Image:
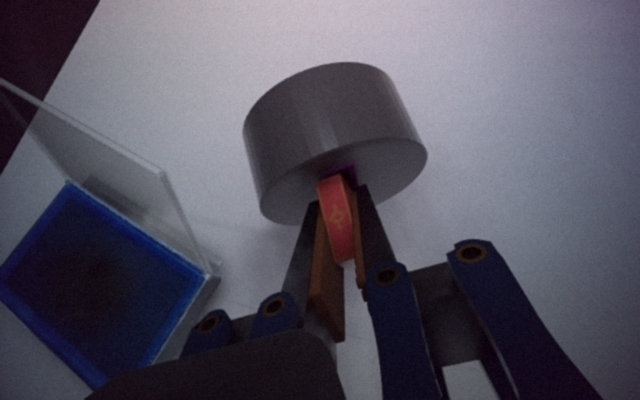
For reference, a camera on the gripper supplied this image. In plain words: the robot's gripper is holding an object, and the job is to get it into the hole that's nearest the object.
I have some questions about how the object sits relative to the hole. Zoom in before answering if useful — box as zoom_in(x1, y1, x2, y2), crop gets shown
zoom_in(270, 130, 390, 250)
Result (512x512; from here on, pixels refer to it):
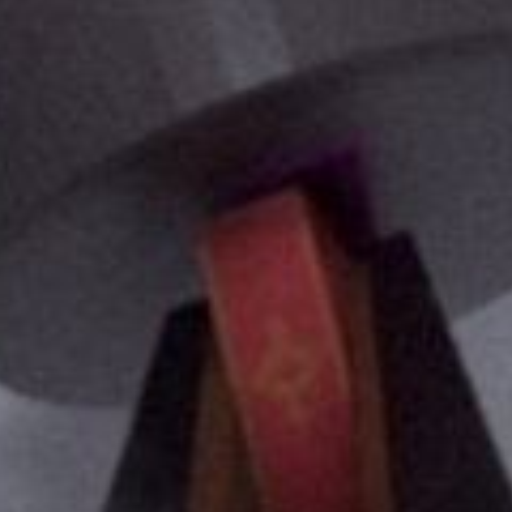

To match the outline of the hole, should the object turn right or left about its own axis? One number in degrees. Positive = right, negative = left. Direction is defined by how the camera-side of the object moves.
8

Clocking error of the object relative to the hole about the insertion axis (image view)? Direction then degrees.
CCW 8 deg

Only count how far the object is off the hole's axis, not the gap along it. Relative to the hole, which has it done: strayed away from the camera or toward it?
toward

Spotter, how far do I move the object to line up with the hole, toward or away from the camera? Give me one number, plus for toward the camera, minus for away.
-4.0 mm

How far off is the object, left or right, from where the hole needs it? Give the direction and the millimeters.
2.0 mm left

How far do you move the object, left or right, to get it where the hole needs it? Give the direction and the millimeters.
2.0 mm right

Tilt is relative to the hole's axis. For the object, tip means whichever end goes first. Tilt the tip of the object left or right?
Left

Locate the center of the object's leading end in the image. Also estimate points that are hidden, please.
(307, 281)

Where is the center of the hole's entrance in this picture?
(320, 259)

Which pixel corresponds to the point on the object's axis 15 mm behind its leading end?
(344, 419)

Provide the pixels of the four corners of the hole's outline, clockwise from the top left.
(231, 193), (355, 149), (388, 310), (294, 342)

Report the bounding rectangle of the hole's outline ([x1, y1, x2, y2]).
[231, 149, 388, 342]

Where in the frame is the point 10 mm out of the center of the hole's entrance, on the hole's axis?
(351, 345)

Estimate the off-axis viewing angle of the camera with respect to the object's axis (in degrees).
68 deg

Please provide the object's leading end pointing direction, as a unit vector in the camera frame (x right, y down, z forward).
[-0.22, -0.90, 0.38]

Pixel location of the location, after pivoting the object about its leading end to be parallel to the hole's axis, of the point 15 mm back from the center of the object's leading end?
(354, 416)

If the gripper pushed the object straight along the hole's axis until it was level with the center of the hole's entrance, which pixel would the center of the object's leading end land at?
(297, 252)

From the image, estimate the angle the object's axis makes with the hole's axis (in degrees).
4 deg
